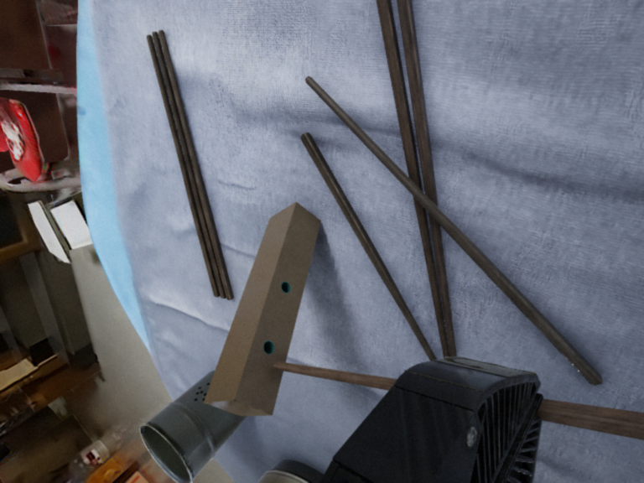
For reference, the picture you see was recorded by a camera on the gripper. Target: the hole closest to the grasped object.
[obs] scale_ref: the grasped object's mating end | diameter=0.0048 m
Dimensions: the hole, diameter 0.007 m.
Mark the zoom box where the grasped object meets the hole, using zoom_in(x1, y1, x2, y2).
zoom_in(230, 310, 330, 410)
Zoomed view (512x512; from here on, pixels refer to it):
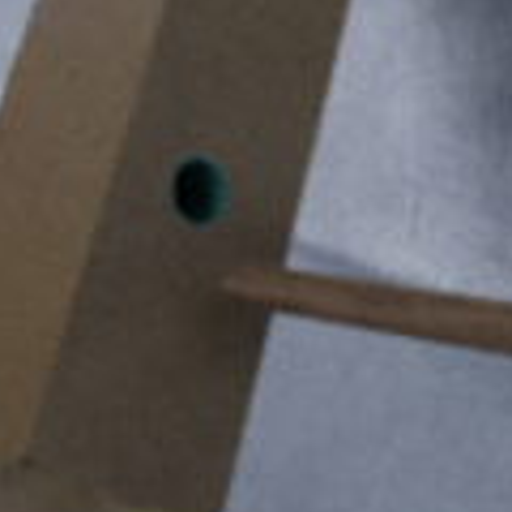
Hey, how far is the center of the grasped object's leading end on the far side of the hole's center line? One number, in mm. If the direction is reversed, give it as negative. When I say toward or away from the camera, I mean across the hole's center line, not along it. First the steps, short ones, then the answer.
Leading end at [231, 282], hole at [198, 191]
Gap along the axis ≈ 3.9 mm
Pushed straight in, it lands at [210, 285]
Its miss has a component of 2.4 px towards the camera
Scale that way ≈ 7.26 px/mm
Offset = 2.4 / 7.26 = 0.3 mm
=> -0.3
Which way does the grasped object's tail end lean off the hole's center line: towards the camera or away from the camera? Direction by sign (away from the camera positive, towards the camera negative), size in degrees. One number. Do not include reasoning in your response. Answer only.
5
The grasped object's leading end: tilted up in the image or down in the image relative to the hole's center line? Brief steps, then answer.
Leading end at [231, 282]
30 mm back along its center line: [434, 316]
If it were straight, that would be at [408, 251]
The difference has a component of 70.1 px down in the image
At about 10.49 px/mm, that's 70.1 / 10.49 = 6.7 mm
Its tail end leans asin(6.7 / 30) = 13° that way, so its leading end points up in the image
=> Up
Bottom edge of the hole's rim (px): [203, 223]
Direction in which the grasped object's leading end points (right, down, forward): [-0.77, 0.10, 0.63]
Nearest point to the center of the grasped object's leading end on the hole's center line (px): [219, 186]
